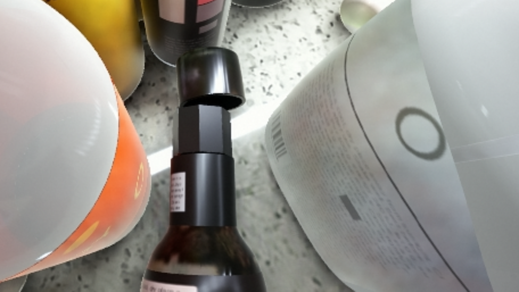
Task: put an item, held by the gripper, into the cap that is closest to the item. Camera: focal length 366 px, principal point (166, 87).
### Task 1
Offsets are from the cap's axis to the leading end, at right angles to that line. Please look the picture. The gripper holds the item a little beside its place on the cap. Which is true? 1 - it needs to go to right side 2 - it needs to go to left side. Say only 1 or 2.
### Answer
1
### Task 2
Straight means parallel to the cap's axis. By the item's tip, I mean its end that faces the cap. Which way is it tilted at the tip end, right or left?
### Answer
right
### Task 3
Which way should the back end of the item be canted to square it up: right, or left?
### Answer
It should be canted right.
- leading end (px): (201, 113)
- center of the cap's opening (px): (212, 104)
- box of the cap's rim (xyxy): [183, 95, 242, 112]
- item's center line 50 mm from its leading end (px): (203, 221)
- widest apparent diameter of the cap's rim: 59 px
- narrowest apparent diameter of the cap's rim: 17 px
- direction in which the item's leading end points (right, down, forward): [0.02, -0.93, 0.35]
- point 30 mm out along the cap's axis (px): (219, 165)
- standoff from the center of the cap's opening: 5 mm
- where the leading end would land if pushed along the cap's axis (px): (200, 104)
